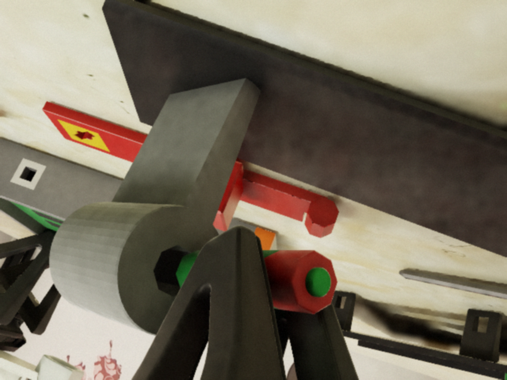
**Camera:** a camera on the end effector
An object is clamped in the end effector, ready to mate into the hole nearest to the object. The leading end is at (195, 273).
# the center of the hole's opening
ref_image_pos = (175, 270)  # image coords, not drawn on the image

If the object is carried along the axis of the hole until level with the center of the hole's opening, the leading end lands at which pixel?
(193, 273)
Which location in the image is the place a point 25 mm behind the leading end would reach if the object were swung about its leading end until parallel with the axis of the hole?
(256, 285)
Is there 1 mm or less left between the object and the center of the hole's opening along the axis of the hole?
Yes
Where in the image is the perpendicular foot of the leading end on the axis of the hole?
(177, 271)
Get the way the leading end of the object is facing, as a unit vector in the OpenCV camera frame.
[-0.57, 0.09, 0.81]
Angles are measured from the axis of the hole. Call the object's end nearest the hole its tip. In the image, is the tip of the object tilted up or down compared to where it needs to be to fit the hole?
down
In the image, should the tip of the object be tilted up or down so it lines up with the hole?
up
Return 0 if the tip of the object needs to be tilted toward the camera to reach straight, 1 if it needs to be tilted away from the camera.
0
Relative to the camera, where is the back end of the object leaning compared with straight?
Toward the camera
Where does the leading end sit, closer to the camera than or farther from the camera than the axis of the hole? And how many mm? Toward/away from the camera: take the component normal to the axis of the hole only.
6 mm farther
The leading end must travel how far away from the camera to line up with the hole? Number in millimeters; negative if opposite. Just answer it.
-6
